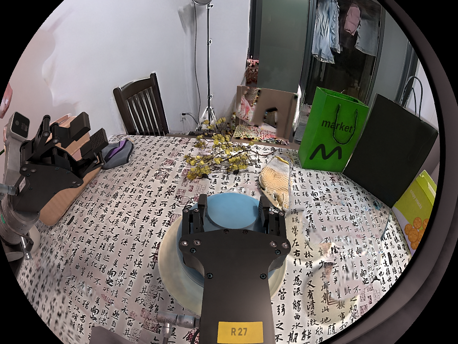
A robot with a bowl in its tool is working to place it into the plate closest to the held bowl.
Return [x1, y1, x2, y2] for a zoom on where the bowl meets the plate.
[100, 64, 380, 344]
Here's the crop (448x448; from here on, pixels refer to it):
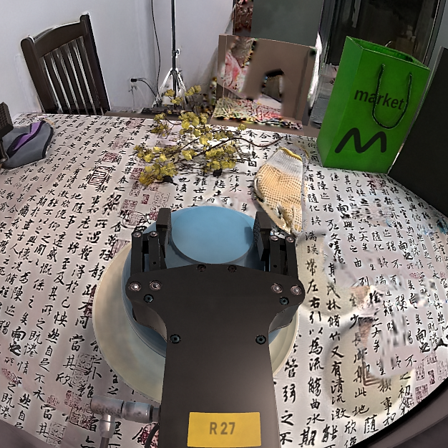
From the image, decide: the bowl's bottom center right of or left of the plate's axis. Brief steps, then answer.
Bottom at (206, 289), plate at (194, 303)
Gap along the axis ≈ 17.1 mm
Pushed straight in, it lands at (206, 295)
Its miss has a component of 11.2 px right
Scale that way ≈ 1.06 px/mm
Offset = 11.2 / 1.06 = 10.6 mm
So: right
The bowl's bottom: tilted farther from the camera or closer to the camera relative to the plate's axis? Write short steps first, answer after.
If it were straight, the bowl would be seen about 23° from end-on
It's seen about 33° from end-on
Its upper end leans 33 - 23 = 10° farther from the camera, so its bottom points closer to the camera
So: closer
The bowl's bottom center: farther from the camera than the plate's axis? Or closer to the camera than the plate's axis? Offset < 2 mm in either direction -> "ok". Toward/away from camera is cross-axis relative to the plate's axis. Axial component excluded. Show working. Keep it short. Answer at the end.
Bottom at (206, 289), plate at (194, 303)
Gap along the axis ≈ 17.1 mm
Pushed straight in, it lands at (206, 295)
Its miss has a component of 8.3 px farther from the camera
Scale that way ≈ 0.95 px/mm
Offset = 8.3 / 0.95 = 8.7 mm
So: farther
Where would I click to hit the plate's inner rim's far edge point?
(198, 222)
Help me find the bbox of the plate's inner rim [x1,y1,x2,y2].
[95, 223, 295, 405]
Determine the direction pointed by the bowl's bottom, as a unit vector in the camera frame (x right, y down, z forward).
[-0.05, 0.85, 0.52]
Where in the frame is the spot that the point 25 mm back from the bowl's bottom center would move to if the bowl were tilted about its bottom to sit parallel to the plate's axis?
(207, 277)
